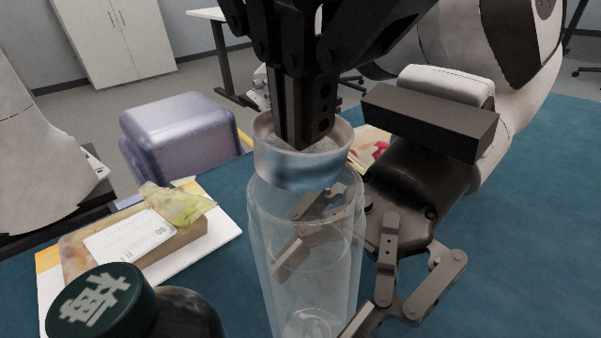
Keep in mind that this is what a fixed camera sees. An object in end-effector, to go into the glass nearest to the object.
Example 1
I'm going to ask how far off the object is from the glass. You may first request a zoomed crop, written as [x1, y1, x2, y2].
[190, 90, 410, 310]
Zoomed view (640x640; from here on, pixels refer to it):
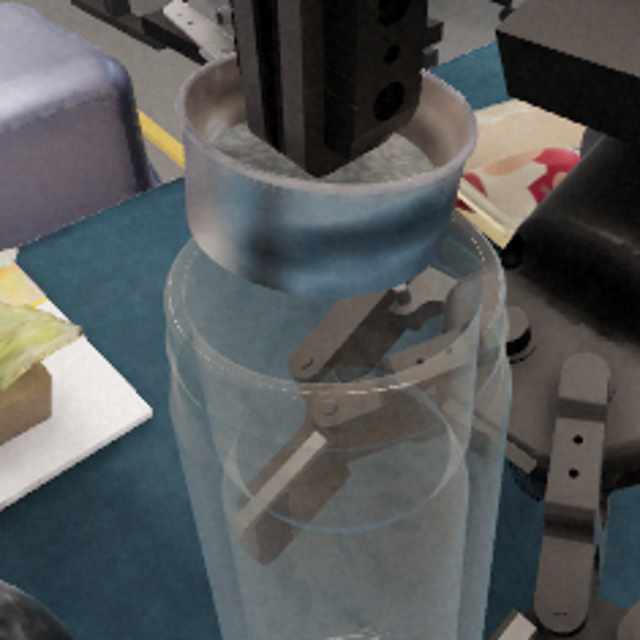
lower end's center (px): (317, 212)
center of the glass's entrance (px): (333, 271)
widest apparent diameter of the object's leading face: 261 px
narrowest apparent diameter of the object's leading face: 149 px
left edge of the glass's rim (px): (183, 280)
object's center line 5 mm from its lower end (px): (319, 190)
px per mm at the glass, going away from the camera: 3.5
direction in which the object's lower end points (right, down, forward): [-0.09, 0.81, 0.58]
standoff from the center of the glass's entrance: 7.8 mm
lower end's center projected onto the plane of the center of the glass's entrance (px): (319, 246)

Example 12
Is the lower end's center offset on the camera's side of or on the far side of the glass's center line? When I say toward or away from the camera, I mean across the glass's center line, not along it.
far side

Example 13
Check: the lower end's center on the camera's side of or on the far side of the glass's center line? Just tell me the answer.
far side

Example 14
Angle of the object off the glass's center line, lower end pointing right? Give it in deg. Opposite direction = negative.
-8.3
